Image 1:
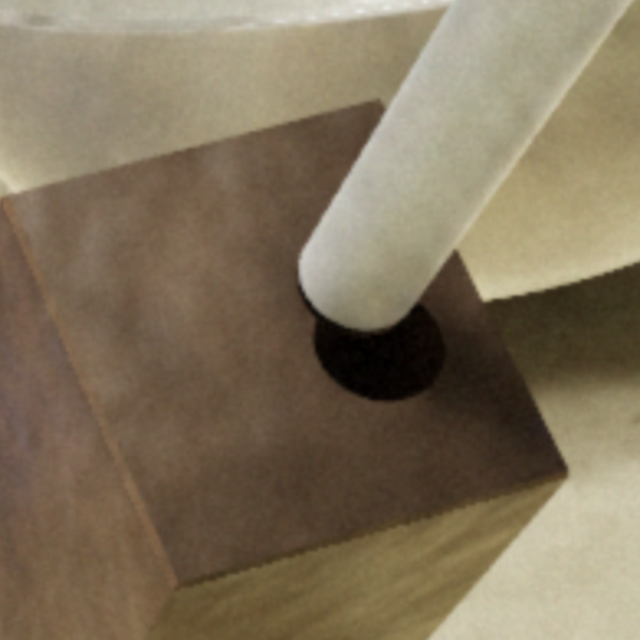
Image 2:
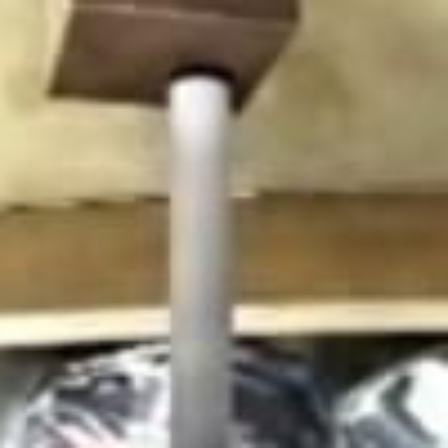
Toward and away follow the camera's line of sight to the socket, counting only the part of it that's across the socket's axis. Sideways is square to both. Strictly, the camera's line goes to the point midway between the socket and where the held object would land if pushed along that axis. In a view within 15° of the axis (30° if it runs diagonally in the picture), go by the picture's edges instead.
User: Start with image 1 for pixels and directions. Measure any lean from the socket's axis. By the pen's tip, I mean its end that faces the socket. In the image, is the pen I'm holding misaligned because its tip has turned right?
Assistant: No
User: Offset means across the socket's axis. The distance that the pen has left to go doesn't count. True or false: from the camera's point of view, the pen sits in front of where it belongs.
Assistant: False
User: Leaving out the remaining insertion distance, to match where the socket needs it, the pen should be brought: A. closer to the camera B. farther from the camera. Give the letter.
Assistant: A
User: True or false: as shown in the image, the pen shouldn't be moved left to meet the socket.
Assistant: True
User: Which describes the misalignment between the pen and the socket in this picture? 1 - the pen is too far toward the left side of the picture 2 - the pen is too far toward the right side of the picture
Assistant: 1
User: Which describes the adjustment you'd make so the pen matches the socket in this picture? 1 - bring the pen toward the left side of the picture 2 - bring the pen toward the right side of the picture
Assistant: 2
